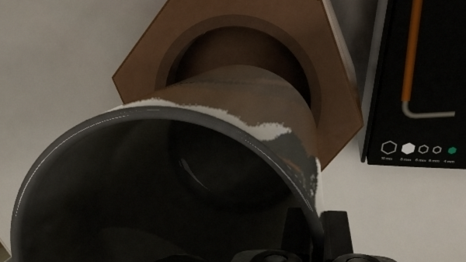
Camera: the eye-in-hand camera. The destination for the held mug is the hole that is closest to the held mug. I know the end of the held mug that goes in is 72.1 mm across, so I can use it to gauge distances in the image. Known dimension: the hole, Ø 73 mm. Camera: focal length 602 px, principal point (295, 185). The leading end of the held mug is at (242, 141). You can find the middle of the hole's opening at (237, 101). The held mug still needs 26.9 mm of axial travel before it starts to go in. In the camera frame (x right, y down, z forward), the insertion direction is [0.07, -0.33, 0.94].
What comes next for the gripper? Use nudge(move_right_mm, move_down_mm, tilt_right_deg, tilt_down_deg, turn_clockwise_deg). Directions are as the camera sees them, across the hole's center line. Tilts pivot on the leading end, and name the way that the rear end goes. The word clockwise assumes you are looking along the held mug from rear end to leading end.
nudge(-6.2, -12.8, 0, 0, 0)
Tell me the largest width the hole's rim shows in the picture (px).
149
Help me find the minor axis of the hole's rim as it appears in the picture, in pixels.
142
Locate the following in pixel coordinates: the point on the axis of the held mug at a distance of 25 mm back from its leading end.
(232, 156)
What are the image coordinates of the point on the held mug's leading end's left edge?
(167, 139)
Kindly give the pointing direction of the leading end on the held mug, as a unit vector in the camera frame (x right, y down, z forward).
[0.07, -0.33, 0.94]
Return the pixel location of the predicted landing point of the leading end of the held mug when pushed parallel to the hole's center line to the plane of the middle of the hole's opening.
(250, 127)
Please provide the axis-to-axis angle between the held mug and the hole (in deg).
0.3
